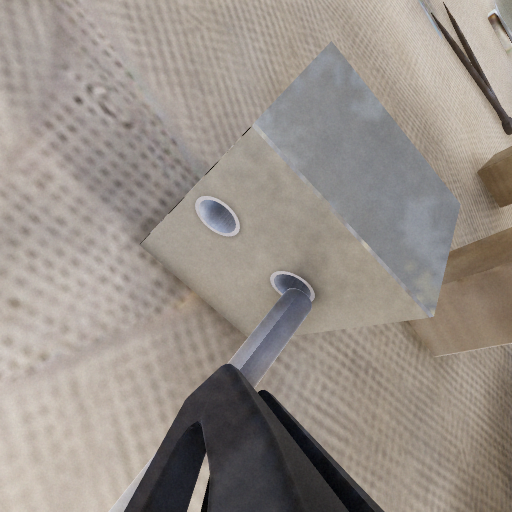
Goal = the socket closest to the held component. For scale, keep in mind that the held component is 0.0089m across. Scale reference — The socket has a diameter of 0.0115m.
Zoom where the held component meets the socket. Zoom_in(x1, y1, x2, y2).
zoom_in(210, 230, 360, 380)
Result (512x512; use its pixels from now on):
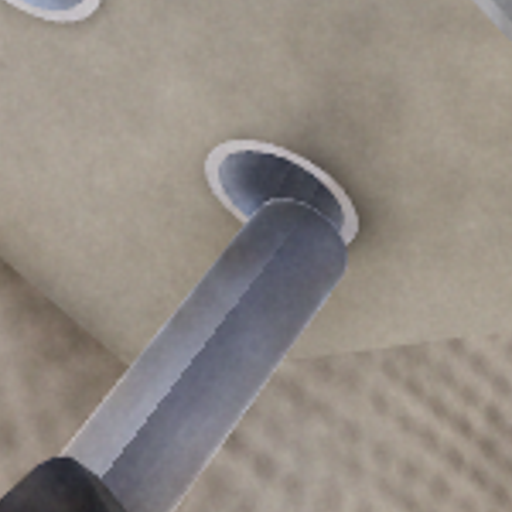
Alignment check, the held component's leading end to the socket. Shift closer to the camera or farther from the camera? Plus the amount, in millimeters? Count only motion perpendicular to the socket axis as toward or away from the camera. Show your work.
Leading end at (310,228), socket at (279,197)
Gap along the axis ≈ 1.0 mm
Pushed straight in, it lands at (315,219)
Its miss has a component of 2.7 px farther from the camera
Scale that way ≈ 6.17 px/mm
Offset = 2.7 / 6.17 = 0.4 mm
So: 0.4 mm closer
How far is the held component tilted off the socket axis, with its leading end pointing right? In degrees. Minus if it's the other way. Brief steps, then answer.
Leading end at (310,228)
20 mm back along its center line: (171,411)
If it were straight, that would be at (205,431)
The difference has a component of 39.7 px left
At about 13.41 px/mm, that's 39.7 / 13.41 = 3.0 mm
Its rear end leans asin(3.0 / 20) = 9° that way, so its leading end points right
So: 9
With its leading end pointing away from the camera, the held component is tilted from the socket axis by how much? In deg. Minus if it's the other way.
-1
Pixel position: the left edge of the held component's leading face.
(268,197)
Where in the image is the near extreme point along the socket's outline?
(296,163)
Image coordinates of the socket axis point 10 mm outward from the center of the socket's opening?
(228,290)
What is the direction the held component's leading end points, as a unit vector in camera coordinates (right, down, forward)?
[0.59, -0.64, 0.49]
